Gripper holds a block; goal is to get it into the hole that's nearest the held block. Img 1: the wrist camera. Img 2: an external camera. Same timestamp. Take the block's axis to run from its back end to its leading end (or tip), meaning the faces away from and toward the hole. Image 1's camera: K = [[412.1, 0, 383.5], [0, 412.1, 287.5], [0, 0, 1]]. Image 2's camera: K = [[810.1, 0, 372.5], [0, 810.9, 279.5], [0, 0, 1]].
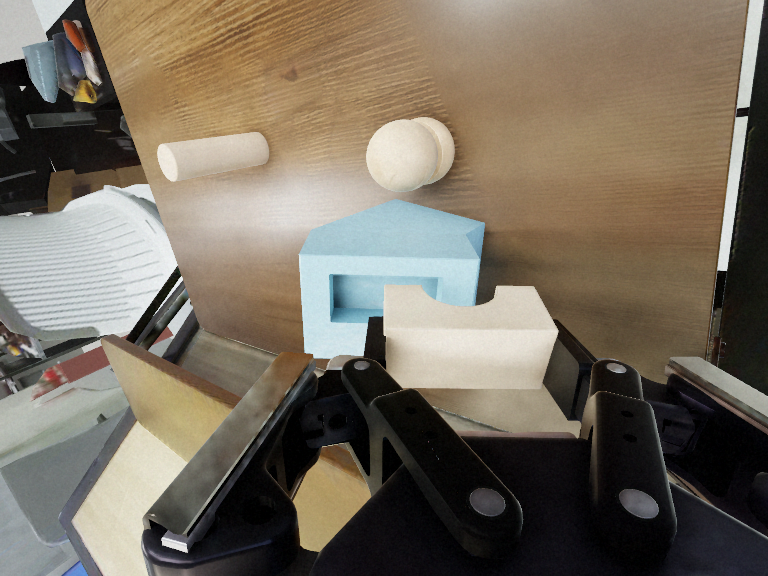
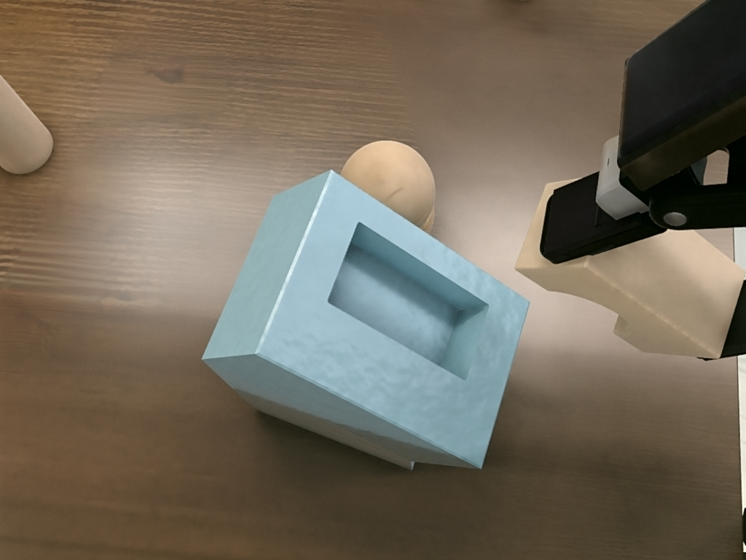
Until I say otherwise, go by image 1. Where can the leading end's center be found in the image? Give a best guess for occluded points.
[455, 313]
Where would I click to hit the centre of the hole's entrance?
[385, 300]
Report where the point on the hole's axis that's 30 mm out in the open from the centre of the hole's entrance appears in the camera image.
[386, 328]
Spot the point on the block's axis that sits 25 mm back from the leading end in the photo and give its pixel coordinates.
[464, 353]
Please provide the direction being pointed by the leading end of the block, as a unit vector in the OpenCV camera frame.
[0.00, -0.55, 0.84]
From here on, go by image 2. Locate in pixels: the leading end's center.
[595, 271]
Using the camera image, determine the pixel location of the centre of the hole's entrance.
[413, 303]
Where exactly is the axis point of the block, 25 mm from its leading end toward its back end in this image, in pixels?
[660, 269]
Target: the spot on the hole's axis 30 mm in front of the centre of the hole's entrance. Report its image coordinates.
[471, 294]
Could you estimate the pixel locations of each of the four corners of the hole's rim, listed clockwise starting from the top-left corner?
[358, 220], [489, 305], [465, 381], [326, 301]
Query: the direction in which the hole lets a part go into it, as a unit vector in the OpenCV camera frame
[-0.55, 0.12, 0.82]
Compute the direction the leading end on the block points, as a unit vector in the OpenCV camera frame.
[-0.50, 0.01, 0.86]
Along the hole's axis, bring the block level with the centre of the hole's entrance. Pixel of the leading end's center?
[489, 288]
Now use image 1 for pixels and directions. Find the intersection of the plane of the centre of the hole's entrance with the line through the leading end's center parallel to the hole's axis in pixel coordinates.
[440, 267]
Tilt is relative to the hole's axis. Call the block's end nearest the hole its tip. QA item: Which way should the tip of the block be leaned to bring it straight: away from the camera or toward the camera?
The tip should be leaned 7.1° away from the camera.
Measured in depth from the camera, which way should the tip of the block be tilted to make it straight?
Away from the camera
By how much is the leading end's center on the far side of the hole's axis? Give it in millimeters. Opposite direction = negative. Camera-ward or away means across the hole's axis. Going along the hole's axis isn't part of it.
-14.3
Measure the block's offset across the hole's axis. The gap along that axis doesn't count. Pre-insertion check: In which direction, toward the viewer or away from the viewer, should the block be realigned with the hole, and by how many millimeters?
Away from the viewer, 14.3 mm
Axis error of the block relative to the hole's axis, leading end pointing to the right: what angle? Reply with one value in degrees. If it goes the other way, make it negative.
1.8
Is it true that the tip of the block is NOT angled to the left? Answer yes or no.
yes
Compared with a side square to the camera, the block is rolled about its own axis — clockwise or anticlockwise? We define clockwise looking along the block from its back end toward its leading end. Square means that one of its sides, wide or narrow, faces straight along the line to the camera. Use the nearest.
clockwise
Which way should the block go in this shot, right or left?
It should go left.
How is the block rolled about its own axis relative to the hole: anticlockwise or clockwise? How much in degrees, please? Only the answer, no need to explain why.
anticlockwise, 1.2°
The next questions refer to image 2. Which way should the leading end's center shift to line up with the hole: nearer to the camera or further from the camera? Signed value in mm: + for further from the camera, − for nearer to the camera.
-35.2
